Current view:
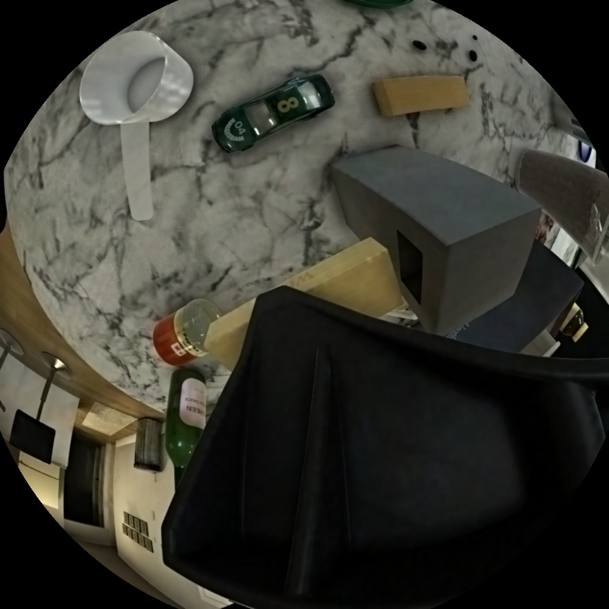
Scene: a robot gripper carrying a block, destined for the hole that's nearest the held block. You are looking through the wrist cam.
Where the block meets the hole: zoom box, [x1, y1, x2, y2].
[120, 110, 480, 470]
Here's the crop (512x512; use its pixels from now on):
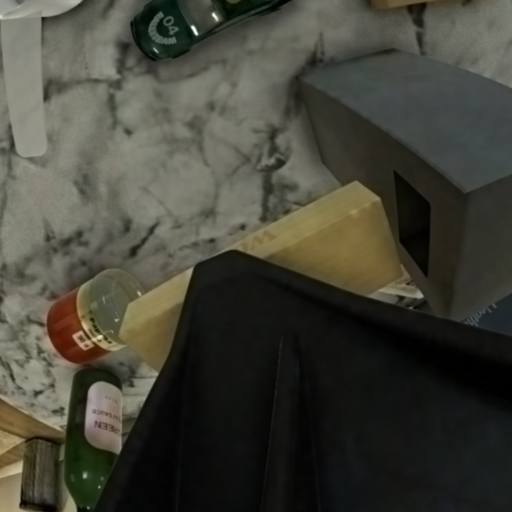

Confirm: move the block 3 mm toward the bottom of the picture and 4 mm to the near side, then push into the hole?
Not yet. That move goes the wrong way. Tilt the block's tail end 4.8° toward the top of the picture and 2.8° to the near side, pivoting on its leading end. Roll it 12.6° clockwise, as seen from its tail end. Shift the block 3 mm toward the bottom of the picture and 4 mm to the far side. Then slide it straight in.

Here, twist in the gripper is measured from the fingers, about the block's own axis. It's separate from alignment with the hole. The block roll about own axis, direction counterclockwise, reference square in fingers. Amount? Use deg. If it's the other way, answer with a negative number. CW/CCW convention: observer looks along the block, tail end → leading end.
+12.3

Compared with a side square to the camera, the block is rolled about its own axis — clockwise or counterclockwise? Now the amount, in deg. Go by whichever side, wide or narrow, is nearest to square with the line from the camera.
Clockwise, 34.1°
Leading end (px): (381, 228)
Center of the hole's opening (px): (412, 225)
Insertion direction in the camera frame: [0.92, -0.38, -0.11]
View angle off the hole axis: 68.1°
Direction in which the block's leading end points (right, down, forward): [0.88, -0.45, -0.15]
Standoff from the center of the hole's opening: 10 mm
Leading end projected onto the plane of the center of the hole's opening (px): (413, 215)
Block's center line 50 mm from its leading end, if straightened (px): (208, 299)
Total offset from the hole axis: 5 mm
